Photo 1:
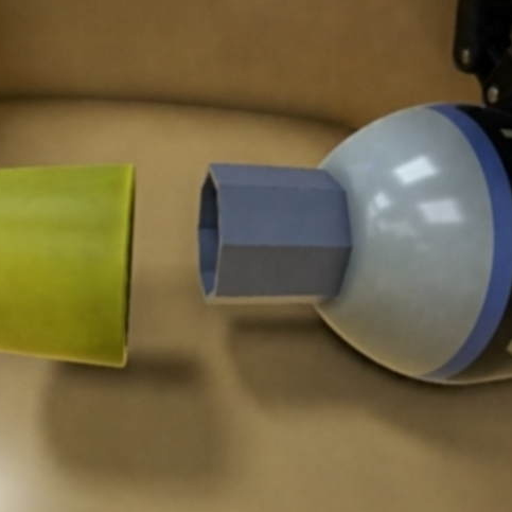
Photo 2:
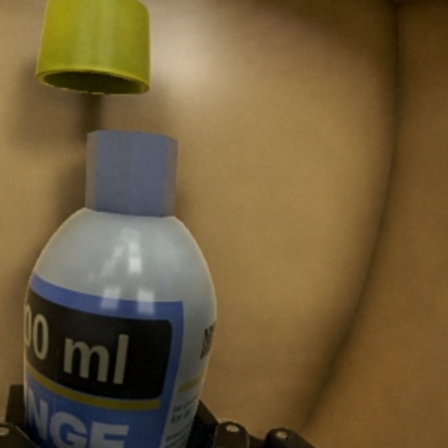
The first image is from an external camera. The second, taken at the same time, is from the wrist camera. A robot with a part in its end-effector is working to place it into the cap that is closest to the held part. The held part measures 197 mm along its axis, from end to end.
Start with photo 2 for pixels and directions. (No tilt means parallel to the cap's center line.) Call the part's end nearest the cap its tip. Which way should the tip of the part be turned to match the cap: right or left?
Right
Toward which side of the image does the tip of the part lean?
Left
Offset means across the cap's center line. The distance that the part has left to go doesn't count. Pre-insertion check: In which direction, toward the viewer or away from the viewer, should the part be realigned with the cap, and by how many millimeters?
Toward the viewer, 5.7 mm
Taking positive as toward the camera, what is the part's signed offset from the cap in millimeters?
-5.7 mm
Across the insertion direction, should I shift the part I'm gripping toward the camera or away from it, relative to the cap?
I should shift it toward the camera.
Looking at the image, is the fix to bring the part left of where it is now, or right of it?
The fix is to bring it left.
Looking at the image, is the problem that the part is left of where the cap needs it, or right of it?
It's right of it.
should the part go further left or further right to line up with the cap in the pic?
further left
